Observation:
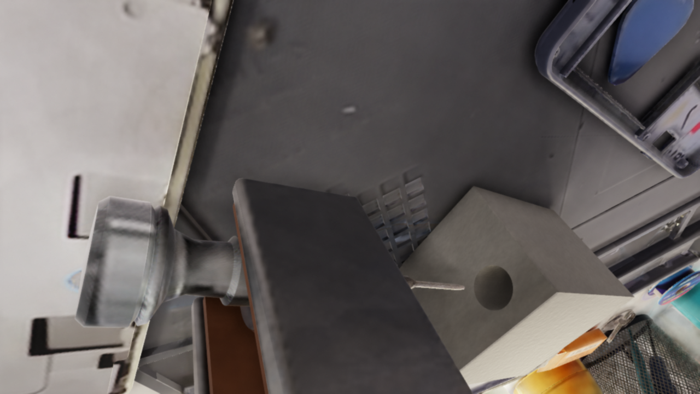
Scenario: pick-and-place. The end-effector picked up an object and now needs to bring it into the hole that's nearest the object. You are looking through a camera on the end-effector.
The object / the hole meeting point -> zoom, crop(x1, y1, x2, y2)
crop(350, 194, 550, 394)
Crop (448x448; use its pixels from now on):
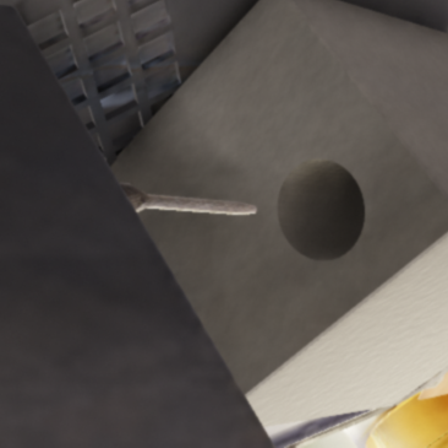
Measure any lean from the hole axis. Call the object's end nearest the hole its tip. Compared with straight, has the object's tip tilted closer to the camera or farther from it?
Closer to the camera.
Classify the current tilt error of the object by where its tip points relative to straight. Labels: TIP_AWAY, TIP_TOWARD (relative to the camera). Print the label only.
TIP_TOWARD
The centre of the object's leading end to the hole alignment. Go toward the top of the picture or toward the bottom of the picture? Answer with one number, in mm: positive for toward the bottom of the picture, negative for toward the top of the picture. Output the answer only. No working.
-1
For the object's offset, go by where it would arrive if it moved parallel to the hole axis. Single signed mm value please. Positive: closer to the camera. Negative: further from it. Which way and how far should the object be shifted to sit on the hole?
-5
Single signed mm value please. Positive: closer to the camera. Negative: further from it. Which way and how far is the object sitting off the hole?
5
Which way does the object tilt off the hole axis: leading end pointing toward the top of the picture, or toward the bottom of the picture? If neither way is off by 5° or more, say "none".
none
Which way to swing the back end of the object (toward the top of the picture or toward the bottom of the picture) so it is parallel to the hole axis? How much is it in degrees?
0.7° down
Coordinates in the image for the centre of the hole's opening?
[319, 209]
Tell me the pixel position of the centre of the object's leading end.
[255, 209]
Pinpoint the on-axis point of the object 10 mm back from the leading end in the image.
[197, 204]
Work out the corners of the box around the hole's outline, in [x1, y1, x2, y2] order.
[277, 158, 364, 260]
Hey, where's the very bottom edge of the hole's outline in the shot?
[319, 260]
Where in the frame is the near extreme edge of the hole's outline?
[365, 212]
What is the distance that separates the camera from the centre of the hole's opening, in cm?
14.7 cm
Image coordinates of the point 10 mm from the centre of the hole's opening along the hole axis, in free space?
[277, 206]
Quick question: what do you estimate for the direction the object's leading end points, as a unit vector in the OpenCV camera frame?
[0.84, 0.17, 0.51]
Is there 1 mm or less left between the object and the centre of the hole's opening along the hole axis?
no
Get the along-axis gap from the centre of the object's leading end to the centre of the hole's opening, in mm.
21
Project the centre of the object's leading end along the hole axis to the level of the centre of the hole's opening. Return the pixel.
[349, 215]
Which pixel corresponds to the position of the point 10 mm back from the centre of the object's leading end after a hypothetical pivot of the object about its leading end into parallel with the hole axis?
[204, 206]
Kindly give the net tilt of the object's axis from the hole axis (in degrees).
6.6
